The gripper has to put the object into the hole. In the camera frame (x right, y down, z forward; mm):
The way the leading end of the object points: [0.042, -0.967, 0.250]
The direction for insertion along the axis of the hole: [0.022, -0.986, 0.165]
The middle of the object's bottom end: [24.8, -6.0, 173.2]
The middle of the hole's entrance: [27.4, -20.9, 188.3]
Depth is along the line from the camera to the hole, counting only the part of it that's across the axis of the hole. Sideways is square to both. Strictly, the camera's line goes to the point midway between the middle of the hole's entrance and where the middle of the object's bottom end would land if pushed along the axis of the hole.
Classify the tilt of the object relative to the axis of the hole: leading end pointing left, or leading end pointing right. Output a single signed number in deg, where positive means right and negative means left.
0

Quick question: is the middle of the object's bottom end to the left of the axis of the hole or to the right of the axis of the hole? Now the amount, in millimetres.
0.4 mm left

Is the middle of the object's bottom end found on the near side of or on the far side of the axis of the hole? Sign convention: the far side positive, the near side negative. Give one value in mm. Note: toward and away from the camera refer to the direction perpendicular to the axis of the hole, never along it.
-12.6

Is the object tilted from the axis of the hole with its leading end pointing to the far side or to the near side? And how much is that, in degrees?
5° to the far side
